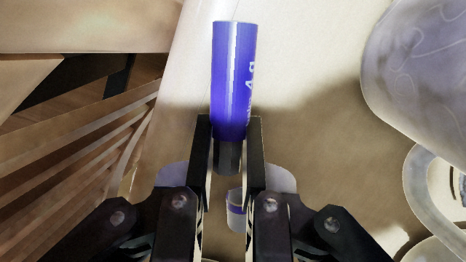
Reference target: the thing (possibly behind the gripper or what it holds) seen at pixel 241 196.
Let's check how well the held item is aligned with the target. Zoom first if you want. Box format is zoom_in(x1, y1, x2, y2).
zoom_in(110, 32, 340, 262)
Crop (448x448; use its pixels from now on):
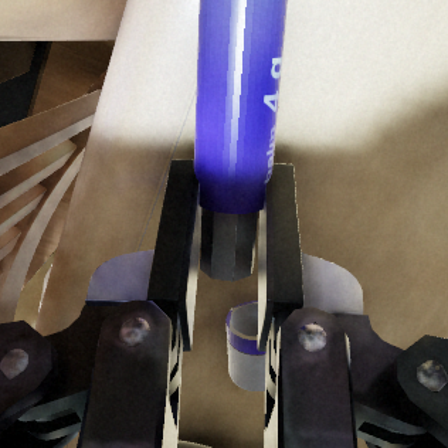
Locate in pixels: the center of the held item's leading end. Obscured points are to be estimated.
x=227, y=267
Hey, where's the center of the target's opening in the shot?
x=256, y=319
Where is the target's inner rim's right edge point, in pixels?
x=281, y=318
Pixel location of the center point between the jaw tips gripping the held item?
x=231, y=189
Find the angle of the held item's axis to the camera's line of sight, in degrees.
61°
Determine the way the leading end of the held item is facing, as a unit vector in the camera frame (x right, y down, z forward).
[-0.07, 0.94, 0.34]
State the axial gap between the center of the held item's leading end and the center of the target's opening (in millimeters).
27.2 mm
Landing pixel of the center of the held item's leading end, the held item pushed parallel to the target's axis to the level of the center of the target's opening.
x=230, y=352
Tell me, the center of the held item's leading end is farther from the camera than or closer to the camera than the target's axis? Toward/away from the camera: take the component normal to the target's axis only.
Closer
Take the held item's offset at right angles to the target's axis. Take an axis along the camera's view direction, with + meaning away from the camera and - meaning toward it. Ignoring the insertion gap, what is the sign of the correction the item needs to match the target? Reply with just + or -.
+
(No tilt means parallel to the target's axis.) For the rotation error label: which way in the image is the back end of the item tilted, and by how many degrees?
Right, 5°
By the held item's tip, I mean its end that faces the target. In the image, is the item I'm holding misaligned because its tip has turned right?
No
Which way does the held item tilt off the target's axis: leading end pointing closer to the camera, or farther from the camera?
Closer
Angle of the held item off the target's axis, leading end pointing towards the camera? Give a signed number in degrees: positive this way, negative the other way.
+4
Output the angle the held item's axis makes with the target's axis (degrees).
6°
